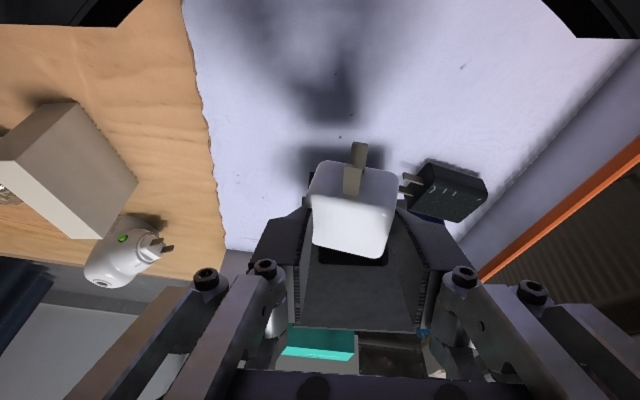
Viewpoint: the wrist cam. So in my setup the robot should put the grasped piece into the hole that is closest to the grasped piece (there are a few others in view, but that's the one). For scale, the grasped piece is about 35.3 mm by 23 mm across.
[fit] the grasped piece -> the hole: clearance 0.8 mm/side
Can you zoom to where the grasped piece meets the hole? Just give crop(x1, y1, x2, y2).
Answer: crop(280, 120, 440, 280)
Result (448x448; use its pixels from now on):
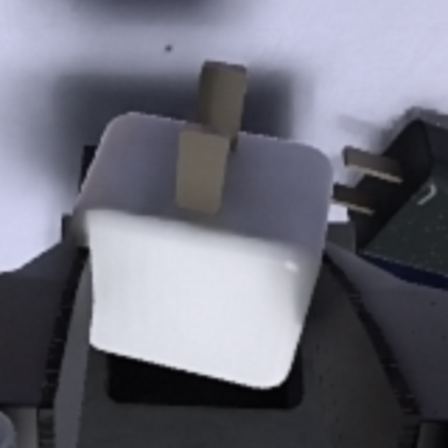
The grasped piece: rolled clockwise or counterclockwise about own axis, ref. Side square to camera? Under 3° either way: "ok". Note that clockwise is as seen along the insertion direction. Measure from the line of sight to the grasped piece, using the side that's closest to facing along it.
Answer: Clockwise
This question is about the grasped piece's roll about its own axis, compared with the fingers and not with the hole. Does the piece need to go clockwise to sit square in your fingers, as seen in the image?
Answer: No
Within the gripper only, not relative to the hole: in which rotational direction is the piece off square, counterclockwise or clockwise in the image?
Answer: Clockwise
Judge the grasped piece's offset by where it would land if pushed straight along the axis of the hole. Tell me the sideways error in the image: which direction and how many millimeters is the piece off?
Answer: Left, 2.9 mm
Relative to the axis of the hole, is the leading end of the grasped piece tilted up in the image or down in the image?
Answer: Down
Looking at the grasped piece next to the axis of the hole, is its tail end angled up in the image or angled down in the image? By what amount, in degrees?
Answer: Up, 17°
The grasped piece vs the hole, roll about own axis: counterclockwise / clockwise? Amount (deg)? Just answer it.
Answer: Clockwise, 13°
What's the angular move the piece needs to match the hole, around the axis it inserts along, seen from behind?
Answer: 13 degrees counterclockwise
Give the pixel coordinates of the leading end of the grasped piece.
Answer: (192, 320)
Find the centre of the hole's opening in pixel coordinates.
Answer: (203, 341)
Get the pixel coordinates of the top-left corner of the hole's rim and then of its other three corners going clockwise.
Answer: (109, 276), (299, 283), (304, 411), (103, 403)
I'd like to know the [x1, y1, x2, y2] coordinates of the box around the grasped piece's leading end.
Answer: [87, 254, 291, 395]
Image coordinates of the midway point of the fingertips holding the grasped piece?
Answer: (196, 247)
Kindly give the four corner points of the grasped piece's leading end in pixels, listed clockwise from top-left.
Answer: (121, 254), (291, 291), (272, 395), (87, 350)
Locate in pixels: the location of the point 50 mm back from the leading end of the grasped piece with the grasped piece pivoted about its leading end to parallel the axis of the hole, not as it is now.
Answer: (214, 206)
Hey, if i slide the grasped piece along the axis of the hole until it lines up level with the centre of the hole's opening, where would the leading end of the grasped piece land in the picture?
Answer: (188, 338)
